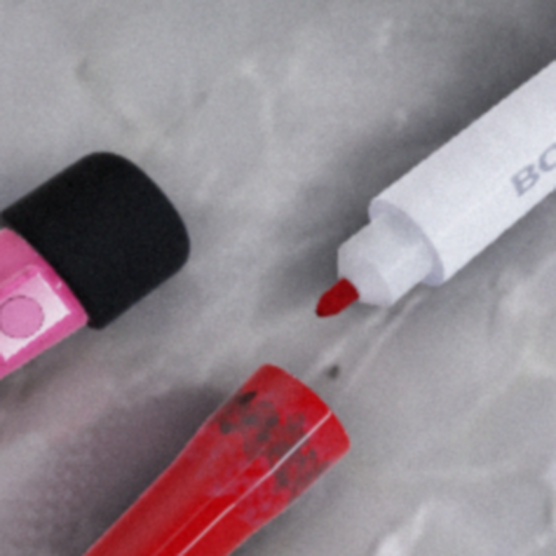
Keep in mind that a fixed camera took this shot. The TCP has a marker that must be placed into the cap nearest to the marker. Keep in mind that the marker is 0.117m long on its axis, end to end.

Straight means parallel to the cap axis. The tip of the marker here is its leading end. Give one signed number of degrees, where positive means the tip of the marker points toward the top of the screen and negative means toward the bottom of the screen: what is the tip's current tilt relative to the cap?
4
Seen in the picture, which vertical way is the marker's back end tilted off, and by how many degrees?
Down, 4°
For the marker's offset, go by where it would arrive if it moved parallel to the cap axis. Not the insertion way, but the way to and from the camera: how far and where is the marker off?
4.2 mm too far from the camera
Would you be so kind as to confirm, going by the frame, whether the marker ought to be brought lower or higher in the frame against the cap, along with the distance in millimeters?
Lower, 7.0 mm
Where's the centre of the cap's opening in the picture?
[306, 407]
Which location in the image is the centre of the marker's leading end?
[316, 315]
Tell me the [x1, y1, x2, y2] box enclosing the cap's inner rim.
[265, 366, 347, 446]
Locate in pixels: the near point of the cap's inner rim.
[318, 397]
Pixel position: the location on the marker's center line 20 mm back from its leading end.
[433, 221]
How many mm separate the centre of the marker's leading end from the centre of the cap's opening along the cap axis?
10.0 mm
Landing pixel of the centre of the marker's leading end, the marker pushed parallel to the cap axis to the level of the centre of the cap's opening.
[256, 371]
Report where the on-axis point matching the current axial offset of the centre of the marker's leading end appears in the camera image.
[366, 349]
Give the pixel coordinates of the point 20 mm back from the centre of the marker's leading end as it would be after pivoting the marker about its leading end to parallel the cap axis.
[425, 215]
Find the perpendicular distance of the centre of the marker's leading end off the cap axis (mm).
8.2 mm
